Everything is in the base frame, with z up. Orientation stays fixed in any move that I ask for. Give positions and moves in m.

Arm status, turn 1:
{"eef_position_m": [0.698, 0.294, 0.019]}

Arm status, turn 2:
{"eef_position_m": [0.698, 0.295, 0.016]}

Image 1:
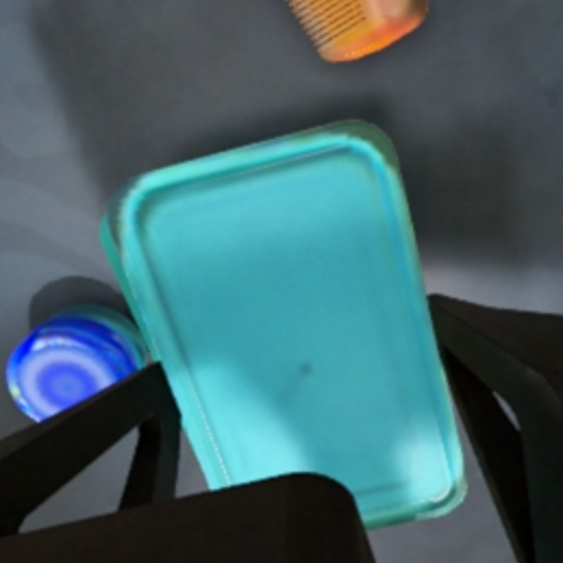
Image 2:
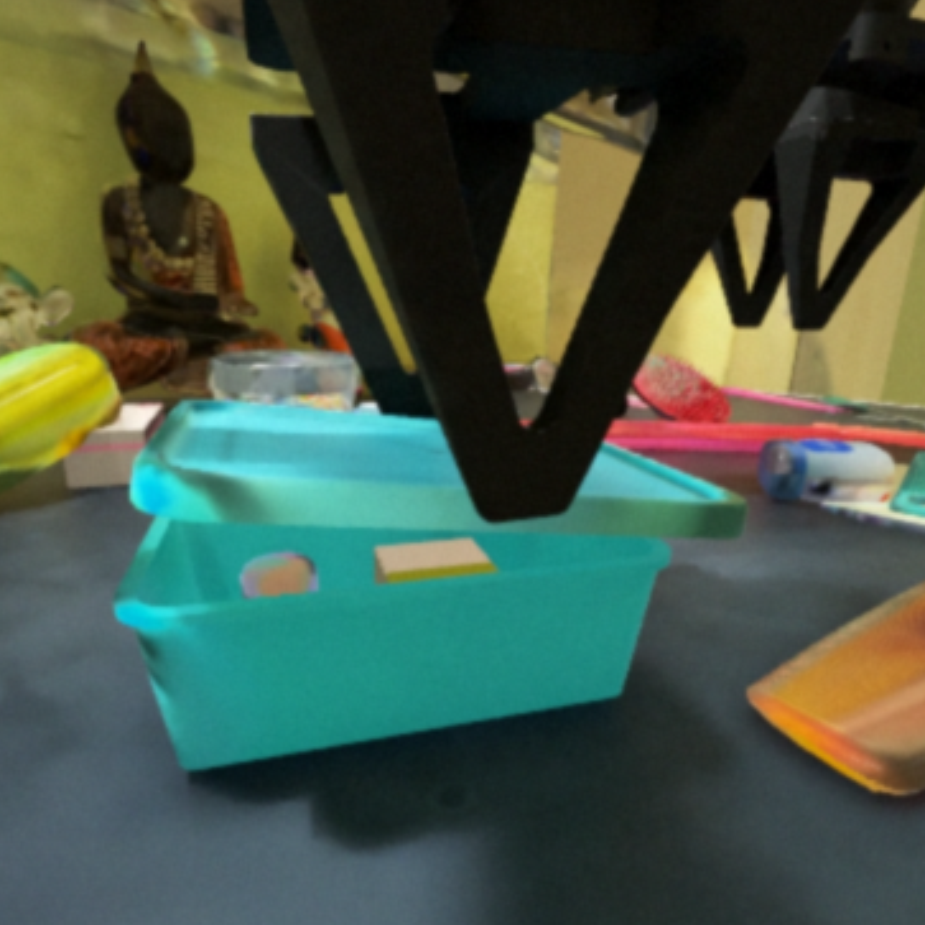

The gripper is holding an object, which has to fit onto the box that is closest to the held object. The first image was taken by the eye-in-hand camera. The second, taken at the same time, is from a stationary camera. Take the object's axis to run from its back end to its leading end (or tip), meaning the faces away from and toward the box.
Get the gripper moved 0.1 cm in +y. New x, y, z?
[0.698, 0.296, 0.016]

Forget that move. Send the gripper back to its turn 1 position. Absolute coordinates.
[0.698, 0.294, 0.019]
